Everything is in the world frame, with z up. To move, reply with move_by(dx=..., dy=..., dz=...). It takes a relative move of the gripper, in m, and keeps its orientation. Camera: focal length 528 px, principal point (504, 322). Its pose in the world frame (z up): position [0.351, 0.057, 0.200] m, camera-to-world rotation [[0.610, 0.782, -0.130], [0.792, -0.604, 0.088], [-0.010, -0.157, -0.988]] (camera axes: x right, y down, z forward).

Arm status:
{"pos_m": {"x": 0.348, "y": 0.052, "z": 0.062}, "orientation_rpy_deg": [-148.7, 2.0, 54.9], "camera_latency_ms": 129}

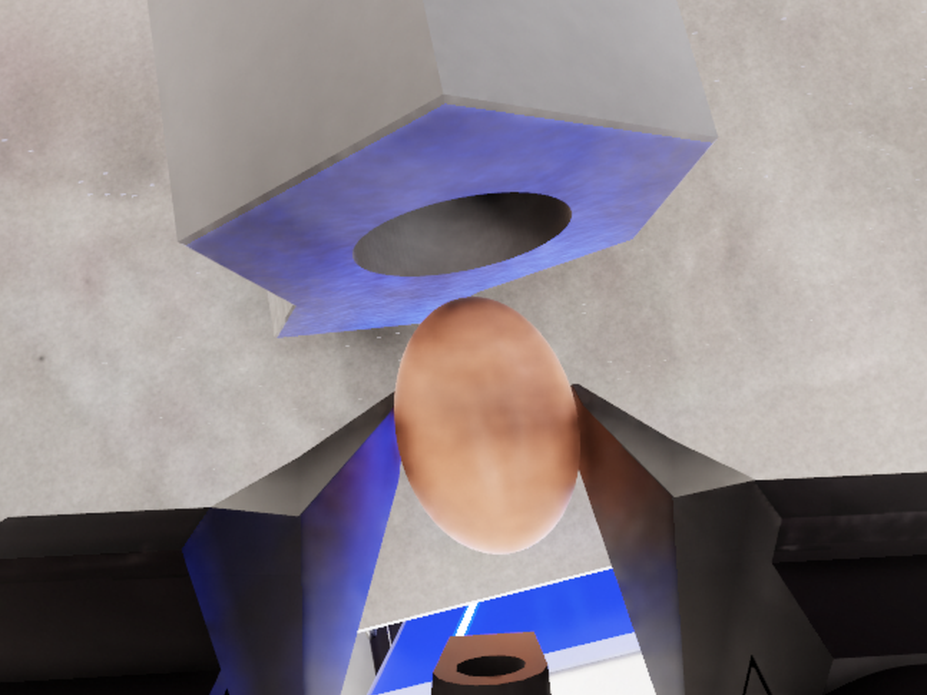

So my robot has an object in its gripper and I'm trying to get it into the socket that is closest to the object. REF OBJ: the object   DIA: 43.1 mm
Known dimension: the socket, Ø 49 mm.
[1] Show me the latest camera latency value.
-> 129 ms
